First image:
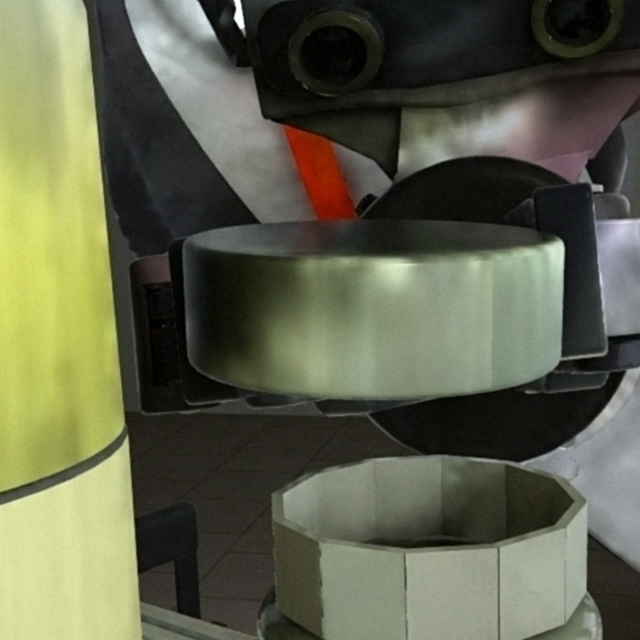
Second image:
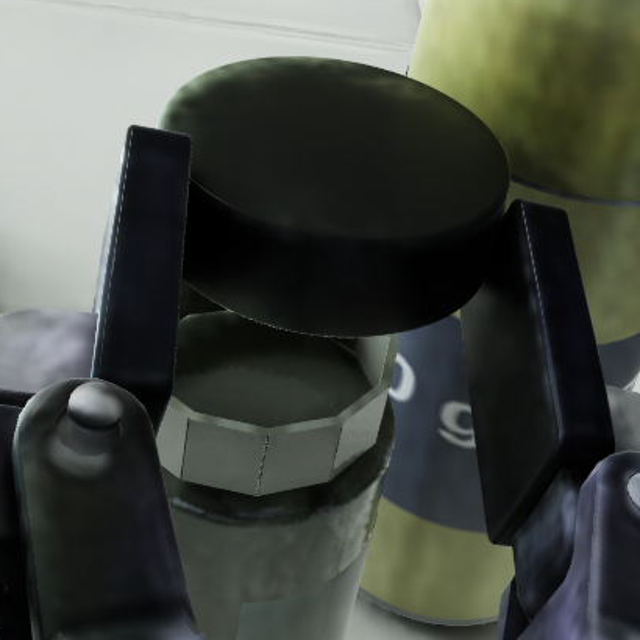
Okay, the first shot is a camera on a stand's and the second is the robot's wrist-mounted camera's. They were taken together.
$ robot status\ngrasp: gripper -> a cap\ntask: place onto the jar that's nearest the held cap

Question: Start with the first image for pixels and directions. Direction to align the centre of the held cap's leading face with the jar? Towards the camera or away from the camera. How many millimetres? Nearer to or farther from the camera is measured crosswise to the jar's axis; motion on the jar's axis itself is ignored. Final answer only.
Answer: Towards, 0.2 mm
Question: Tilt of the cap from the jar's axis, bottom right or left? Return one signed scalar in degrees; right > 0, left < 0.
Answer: -1.2
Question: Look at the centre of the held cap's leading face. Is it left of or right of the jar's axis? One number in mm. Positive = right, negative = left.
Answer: -5.8
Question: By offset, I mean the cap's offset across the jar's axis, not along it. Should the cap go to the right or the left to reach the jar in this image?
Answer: The right
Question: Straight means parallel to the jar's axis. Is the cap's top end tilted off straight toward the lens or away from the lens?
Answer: Toward the lens, 1.7 degrees.
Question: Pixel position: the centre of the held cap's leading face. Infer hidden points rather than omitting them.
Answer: (373, 356)
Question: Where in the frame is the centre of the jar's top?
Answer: (424, 497)
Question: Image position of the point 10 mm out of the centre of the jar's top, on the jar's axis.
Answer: (423, 417)
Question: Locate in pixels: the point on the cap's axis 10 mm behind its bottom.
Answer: (373, 272)
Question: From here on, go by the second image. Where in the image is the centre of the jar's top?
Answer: (263, 332)
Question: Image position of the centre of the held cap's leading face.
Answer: (324, 231)
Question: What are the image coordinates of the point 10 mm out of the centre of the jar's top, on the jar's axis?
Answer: (272, 276)
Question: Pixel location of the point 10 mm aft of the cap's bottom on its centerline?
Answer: (334, 167)
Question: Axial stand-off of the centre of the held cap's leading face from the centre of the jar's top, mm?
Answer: 17.6 mm
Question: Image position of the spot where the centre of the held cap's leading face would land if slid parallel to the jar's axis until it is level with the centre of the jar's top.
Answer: (304, 331)
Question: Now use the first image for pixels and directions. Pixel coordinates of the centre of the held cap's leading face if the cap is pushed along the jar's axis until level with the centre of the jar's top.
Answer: (377, 497)
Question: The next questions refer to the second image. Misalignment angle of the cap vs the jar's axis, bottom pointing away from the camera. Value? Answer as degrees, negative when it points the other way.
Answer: -1.2
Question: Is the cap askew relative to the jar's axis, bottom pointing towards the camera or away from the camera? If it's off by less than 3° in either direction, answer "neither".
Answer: neither
